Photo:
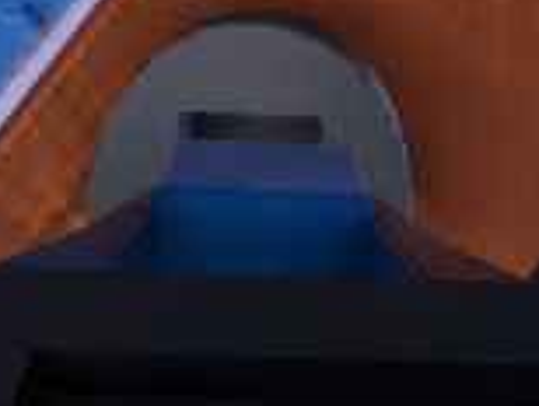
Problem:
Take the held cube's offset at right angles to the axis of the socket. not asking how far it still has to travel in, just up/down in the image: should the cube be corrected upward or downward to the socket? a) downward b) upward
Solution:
a
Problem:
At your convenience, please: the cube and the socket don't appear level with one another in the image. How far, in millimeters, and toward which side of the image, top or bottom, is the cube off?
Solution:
Toward the top, 4 mm
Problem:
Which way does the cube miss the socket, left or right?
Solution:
right
